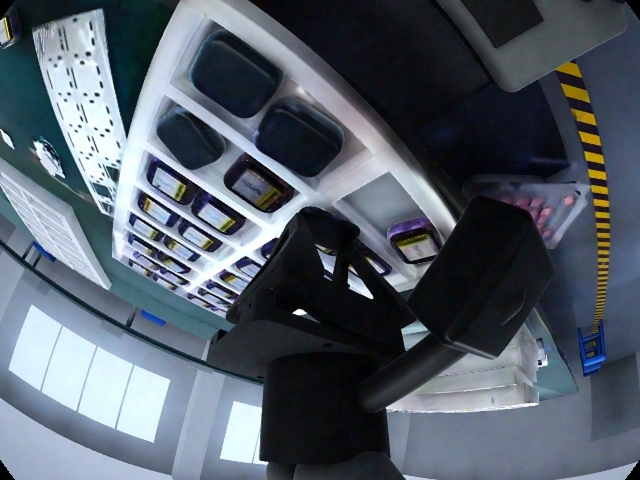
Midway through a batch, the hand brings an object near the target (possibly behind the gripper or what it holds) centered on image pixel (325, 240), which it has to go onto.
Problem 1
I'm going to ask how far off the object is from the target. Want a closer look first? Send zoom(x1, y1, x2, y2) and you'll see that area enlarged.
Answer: zoom(270, 160, 380, 270)
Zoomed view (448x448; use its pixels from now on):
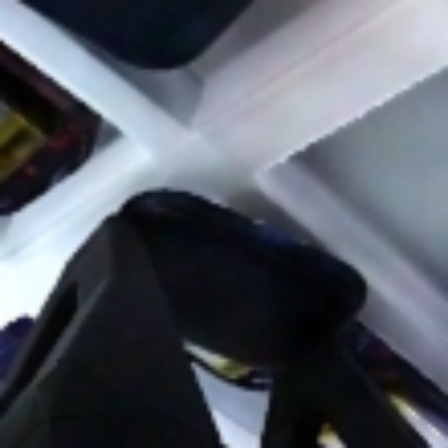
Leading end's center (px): [222, 283]
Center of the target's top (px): [224, 326]
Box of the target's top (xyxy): [124, 260, 326, 383]
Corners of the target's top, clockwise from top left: [124, 310], [218, 260], [326, 342], [229, 383]
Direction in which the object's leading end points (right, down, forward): [0.18, -0.82, 0.55]
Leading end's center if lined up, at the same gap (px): [220, 345]
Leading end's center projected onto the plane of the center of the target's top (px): [226, 264]
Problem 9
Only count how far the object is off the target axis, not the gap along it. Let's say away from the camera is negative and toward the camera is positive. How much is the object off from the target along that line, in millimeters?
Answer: +19.0 mm
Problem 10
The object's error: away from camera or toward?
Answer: Toward the camera.
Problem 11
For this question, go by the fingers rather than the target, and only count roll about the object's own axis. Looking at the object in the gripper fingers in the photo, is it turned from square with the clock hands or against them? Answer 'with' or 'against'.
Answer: against
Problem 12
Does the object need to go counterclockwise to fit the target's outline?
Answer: No
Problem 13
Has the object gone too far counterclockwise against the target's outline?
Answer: Yes
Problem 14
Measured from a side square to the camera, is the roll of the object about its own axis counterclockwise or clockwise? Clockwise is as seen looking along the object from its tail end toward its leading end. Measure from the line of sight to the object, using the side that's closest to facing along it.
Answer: Clockwise
